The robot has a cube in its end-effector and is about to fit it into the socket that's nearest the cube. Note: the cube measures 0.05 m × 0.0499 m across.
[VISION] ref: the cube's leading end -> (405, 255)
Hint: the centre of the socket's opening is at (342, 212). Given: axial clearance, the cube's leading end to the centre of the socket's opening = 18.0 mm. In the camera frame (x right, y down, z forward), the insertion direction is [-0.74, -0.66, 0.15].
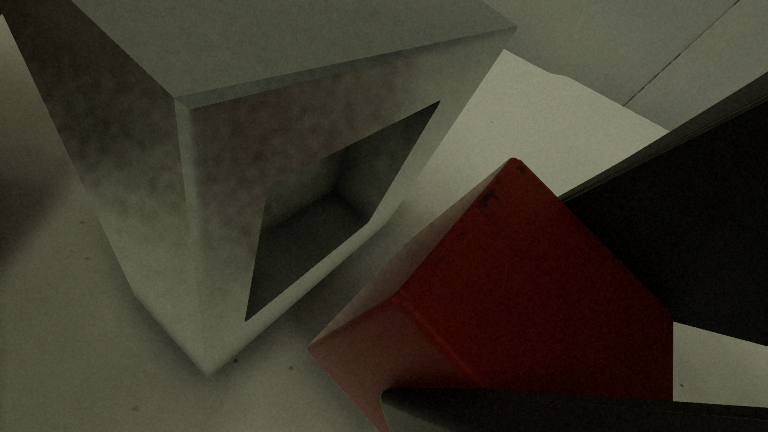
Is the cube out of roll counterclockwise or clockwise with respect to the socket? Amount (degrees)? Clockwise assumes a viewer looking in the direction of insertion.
counterclockwise, 4 degrees

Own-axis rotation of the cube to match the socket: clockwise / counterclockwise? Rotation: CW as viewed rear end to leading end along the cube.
clockwise

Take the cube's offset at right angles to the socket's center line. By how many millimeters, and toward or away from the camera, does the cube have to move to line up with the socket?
2.9 mm toward the camera.

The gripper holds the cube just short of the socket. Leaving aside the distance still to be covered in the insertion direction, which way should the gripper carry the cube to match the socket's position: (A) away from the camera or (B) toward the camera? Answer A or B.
B

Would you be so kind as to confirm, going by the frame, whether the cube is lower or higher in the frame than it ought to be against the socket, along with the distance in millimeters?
Higher, 2.7 mm

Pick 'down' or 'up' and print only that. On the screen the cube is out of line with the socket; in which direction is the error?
up

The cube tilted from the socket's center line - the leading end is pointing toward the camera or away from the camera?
toward

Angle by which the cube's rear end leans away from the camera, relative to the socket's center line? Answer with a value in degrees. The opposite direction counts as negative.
6

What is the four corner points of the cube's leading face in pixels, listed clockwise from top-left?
(409, 239), (516, 152), (394, 296), (303, 349)

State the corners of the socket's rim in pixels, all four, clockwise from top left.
(268, 185), (442, 99), (368, 222), (244, 323)

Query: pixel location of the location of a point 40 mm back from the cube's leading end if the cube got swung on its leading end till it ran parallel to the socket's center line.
(539, 376)

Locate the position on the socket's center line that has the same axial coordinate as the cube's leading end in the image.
(397, 263)

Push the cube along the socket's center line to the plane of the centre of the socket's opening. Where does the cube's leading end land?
(351, 206)
